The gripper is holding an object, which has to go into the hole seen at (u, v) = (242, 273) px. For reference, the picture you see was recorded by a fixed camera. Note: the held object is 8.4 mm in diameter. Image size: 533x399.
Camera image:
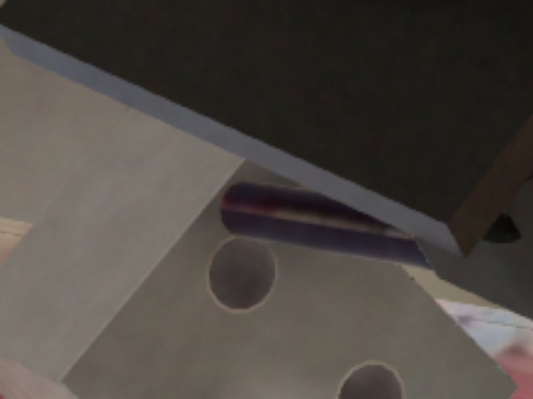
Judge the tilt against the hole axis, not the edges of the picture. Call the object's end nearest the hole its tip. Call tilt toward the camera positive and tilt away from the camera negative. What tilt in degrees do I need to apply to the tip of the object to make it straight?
-3°

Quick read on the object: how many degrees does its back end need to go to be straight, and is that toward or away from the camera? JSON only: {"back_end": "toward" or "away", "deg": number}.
{"back_end": "toward", "deg": 3}

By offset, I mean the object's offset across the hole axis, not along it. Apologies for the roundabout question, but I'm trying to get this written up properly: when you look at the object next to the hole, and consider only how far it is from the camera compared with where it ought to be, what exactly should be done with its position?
Move it farther from the camera

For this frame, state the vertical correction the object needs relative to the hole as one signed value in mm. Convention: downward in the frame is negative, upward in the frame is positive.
-8.8 mm

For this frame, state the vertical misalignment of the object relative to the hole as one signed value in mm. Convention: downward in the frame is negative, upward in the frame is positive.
+8.8 mm

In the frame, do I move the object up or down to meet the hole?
down

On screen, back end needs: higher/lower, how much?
Lower, 6°

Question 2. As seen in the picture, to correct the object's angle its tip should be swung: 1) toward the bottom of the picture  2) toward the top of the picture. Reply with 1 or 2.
2

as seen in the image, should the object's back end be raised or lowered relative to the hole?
it should be lowered.
